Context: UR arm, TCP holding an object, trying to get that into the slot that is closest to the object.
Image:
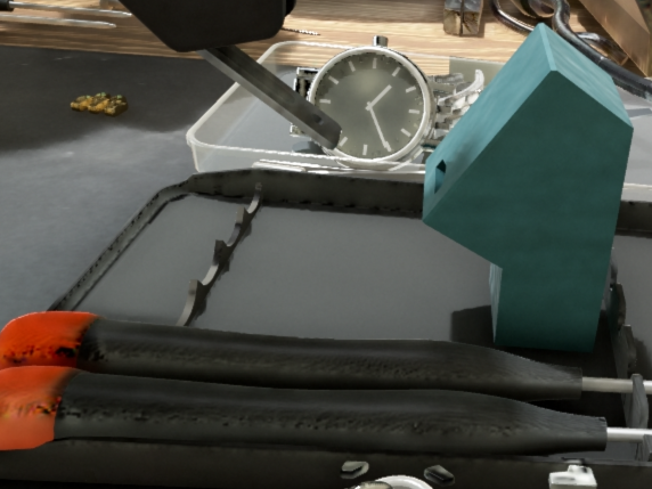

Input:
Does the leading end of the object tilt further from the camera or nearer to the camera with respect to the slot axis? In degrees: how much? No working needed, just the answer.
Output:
Further, 2°

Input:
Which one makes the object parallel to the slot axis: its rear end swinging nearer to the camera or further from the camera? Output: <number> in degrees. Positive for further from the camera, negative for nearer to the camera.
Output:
2

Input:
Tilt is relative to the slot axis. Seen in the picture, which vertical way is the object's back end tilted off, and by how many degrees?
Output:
Up, 6°

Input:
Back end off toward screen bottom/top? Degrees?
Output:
Toward screen top, 6°

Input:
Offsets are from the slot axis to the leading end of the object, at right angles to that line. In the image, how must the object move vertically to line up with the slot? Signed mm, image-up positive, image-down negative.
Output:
+3.6 mm

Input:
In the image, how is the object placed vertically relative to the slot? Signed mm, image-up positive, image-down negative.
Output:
-3.6 mm

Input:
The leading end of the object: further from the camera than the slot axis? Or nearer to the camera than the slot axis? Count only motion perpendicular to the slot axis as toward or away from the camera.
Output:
Further
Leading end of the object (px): [338, 139]
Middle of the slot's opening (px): [440, 173]
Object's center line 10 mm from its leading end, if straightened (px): [276, 102]
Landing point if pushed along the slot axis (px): [421, 189]
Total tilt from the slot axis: 6°
